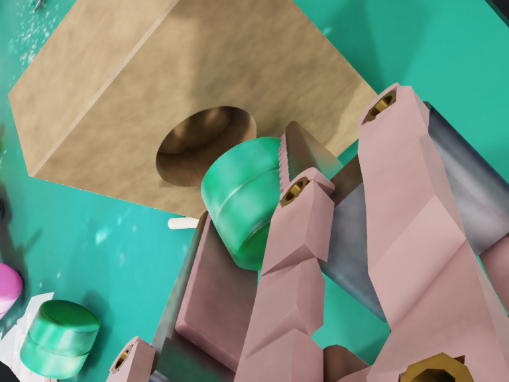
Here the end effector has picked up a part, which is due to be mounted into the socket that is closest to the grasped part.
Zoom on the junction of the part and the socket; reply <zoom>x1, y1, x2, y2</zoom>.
<zoom>140, 70, 360, 290</zoom>
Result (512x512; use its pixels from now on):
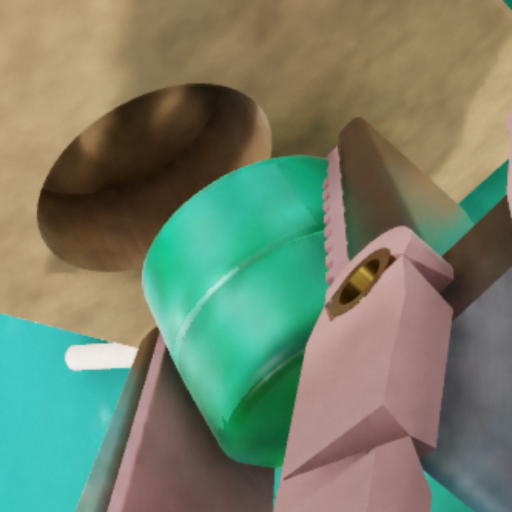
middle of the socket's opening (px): (158, 184)
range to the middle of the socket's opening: 14.1 cm
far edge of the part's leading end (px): (278, 292)
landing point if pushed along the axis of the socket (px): (216, 184)
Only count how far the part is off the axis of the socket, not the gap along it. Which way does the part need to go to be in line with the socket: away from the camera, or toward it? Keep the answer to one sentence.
It needs to go toward the camera.
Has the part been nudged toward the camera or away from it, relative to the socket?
Away from it
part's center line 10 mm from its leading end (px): (282, 295)
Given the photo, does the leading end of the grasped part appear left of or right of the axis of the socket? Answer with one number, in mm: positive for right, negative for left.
6.7
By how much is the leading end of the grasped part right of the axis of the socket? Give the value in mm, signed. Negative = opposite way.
6.7
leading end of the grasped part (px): (249, 238)
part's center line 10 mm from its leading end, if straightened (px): (283, 294)
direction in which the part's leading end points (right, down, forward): [-0.43, -0.74, 0.52]
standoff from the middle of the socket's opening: 10.5 mm
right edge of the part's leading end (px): (352, 179)
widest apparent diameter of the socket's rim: 255 px
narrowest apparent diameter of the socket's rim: 160 px
